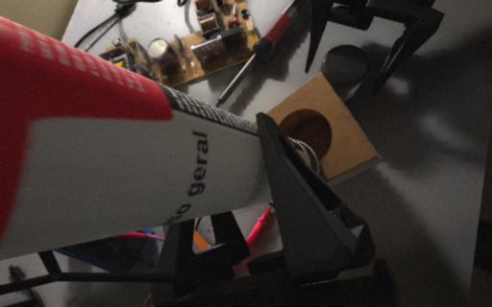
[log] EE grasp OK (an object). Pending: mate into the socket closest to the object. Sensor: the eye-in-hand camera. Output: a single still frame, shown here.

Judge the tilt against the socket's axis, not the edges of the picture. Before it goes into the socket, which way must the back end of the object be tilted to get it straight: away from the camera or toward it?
The back end must be tilted 3.7° away from the camera.
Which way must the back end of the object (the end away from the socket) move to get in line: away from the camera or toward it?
Away from the camera
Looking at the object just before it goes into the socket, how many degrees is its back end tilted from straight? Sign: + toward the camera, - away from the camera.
+3.7°
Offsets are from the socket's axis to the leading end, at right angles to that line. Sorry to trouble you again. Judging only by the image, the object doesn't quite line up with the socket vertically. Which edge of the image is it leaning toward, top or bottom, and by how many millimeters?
Bottom, 30.3 mm
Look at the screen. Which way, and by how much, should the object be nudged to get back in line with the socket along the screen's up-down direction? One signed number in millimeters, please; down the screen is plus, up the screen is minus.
-30.3 mm
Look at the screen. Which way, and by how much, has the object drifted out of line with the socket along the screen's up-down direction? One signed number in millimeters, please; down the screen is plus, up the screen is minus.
+30.3 mm
